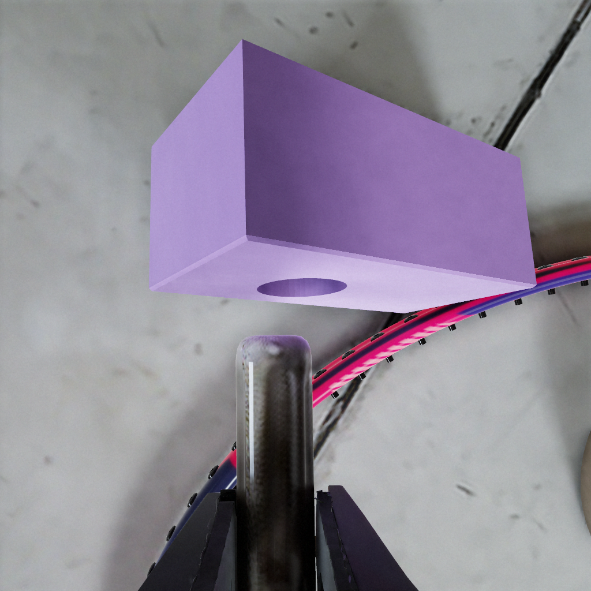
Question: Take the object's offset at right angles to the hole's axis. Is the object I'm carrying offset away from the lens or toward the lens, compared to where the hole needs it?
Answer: It's offset toward the lens.
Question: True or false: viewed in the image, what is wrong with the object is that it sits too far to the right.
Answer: False
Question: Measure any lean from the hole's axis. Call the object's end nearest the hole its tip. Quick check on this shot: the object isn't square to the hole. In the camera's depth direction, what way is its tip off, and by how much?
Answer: Toward the camera, 7°
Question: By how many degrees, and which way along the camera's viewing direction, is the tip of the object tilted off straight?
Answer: 7° toward the camera
